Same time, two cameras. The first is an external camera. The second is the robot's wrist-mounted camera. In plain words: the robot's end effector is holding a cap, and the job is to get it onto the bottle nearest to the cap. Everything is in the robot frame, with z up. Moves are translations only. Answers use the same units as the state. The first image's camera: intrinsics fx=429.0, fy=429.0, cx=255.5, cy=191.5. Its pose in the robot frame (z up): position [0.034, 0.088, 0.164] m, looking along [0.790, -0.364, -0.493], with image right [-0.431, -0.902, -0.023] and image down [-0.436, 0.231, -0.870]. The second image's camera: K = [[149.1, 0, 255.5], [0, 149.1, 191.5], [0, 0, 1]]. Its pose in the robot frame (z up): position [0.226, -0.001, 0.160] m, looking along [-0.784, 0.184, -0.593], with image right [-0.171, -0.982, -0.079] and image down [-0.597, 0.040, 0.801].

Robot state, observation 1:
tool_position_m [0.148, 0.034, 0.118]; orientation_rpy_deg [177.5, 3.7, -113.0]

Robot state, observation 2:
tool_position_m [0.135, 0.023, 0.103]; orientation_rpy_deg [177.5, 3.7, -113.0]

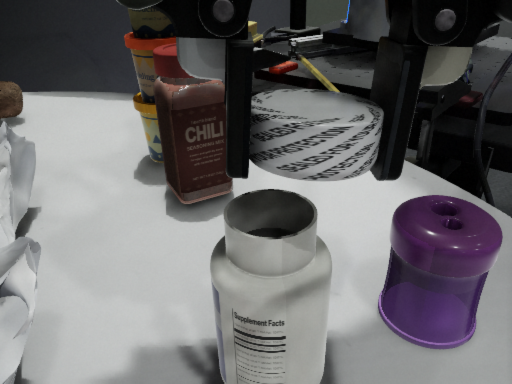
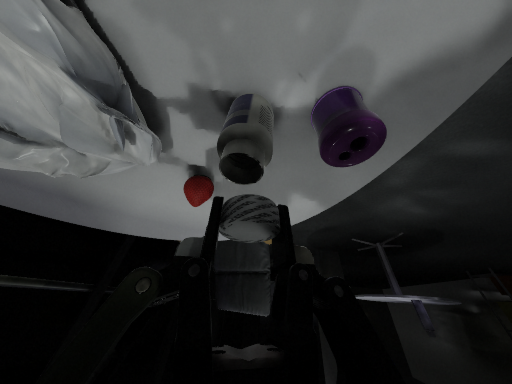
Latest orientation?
[177.5, 3.7, -113.0]
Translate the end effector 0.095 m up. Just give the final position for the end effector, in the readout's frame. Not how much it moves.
[0.135, 0.023, 0.198]
